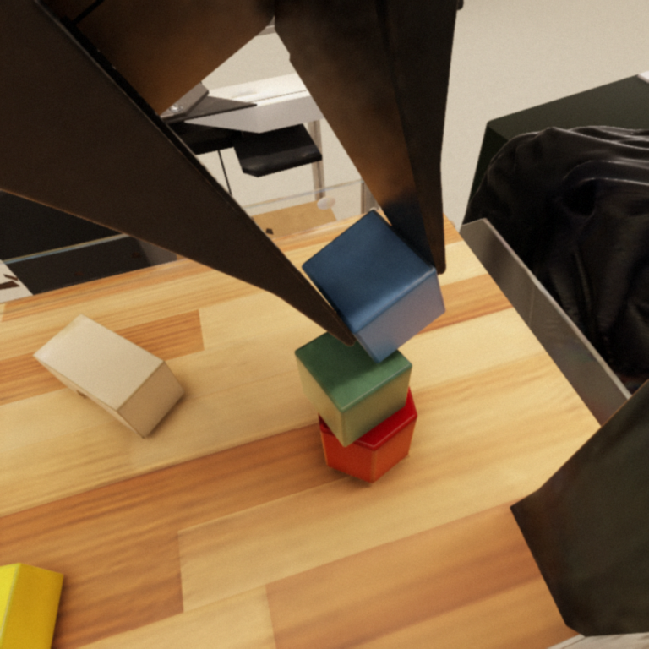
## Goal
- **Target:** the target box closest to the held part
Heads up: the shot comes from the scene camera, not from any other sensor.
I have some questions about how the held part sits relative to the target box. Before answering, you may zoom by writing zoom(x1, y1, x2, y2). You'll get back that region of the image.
zoom(210, 180, 530, 500)
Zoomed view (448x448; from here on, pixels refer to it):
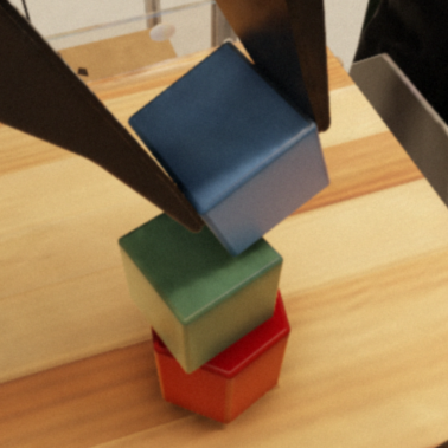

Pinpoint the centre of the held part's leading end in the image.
(244, 178)

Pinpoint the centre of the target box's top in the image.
(198, 247)

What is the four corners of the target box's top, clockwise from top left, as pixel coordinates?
(114, 237), (211, 181), (286, 258), (183, 326)

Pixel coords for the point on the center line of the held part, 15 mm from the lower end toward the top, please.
(229, 149)

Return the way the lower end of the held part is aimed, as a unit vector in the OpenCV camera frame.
[0.34, 0.39, 0.85]

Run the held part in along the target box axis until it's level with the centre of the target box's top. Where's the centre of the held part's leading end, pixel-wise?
(243, 194)

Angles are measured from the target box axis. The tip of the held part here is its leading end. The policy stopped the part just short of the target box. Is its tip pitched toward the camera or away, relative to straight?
Its tip is pitched away from the camera.

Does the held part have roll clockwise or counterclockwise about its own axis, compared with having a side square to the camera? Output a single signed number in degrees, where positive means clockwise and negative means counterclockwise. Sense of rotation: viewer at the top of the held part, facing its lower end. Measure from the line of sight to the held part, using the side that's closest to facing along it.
-12

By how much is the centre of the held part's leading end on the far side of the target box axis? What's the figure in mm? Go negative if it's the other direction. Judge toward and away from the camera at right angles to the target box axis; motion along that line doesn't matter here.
16.3

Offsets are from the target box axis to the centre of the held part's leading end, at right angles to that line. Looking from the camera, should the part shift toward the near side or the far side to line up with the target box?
Near side

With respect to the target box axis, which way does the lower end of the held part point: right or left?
right

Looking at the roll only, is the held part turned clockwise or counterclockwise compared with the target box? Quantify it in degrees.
4 degrees clockwise

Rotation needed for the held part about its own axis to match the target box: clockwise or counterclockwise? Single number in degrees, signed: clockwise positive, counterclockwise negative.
-4

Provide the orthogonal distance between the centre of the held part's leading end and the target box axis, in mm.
19.4
